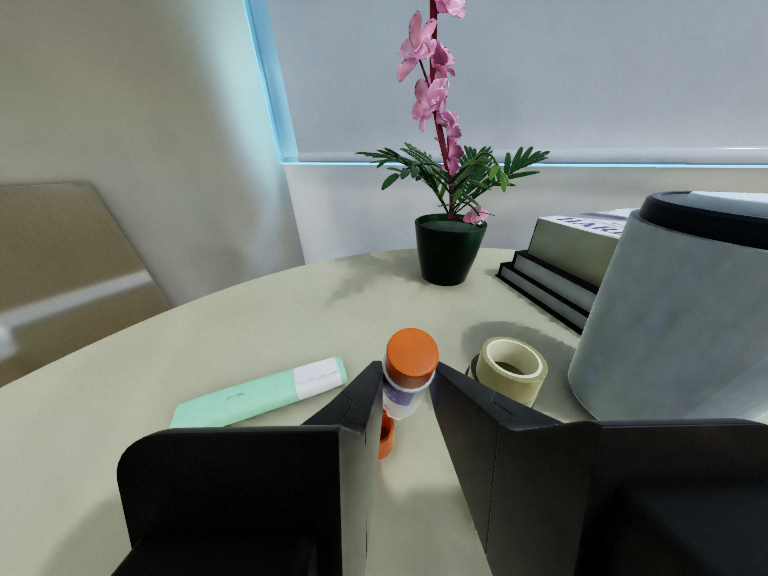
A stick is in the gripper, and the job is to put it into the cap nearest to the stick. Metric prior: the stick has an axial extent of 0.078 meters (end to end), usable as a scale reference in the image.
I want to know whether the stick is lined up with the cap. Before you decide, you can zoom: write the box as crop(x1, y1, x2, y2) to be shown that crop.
crop(330, 290, 530, 490)
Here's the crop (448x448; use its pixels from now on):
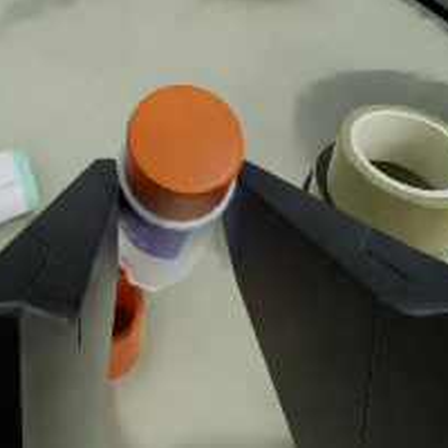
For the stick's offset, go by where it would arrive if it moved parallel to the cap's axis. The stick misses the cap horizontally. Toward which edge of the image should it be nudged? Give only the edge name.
left
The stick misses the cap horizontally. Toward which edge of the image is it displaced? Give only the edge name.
right
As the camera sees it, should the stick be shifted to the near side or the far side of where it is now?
the near side
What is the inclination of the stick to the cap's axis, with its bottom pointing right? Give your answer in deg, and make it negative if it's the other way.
-2
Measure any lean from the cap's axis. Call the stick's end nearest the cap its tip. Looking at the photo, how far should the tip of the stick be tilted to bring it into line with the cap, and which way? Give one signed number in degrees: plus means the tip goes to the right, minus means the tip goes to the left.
2°
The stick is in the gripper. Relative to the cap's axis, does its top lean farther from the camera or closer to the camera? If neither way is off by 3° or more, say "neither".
Closer
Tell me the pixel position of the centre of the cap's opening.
[103, 301]
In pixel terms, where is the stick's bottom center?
[150, 256]
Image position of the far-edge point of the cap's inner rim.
[104, 268]
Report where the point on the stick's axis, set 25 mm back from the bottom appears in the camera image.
[158, 230]
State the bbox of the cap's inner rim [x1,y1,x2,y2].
[68, 268, 138, 338]
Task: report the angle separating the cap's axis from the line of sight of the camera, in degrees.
29
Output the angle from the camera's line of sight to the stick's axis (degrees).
13
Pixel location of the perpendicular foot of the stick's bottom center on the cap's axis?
[102, 284]
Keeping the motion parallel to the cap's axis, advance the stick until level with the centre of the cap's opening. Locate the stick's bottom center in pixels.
[150, 274]
